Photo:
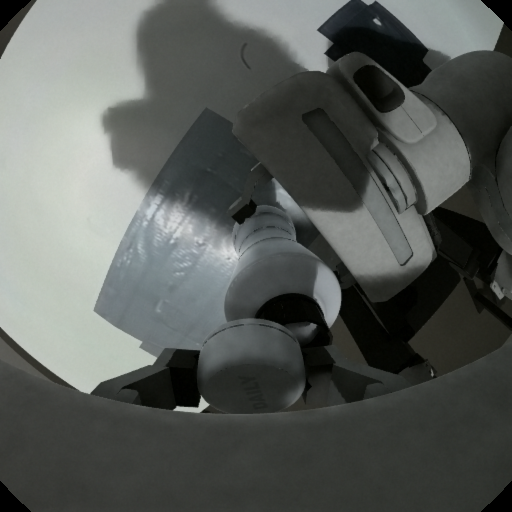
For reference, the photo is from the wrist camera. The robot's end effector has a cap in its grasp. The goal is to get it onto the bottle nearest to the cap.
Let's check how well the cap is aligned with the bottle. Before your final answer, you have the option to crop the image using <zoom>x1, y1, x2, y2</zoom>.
<zoom>120, 230, 380, 490</zoom>
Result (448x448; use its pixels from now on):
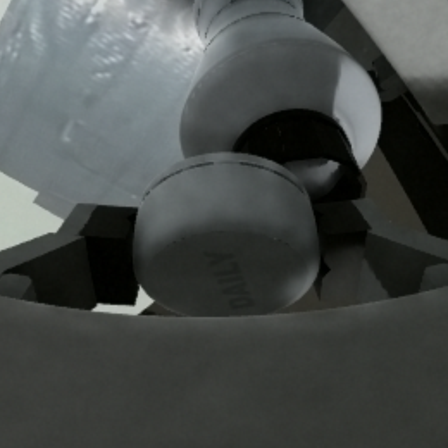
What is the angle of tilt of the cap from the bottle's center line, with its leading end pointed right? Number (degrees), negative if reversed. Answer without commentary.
1
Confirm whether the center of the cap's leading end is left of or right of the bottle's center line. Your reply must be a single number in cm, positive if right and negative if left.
-1.9
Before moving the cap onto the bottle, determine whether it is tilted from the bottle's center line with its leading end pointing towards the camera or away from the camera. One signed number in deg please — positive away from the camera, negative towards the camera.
1
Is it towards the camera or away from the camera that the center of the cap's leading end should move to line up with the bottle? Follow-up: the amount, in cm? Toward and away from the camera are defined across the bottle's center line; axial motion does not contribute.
0.6 cm away
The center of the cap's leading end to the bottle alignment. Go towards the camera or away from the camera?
Away
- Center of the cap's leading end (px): (225, 218)
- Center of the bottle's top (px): (302, 205)
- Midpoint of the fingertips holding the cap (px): (224, 230)
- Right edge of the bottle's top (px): (367, 191)
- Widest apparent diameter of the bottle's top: 134 px
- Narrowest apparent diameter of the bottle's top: 89 px
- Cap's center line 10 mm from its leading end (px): (226, 250)
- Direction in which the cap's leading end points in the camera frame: [-0.04, -0.37, 0.93]
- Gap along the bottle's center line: 0.6 cm
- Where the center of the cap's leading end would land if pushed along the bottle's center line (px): (224, 201)
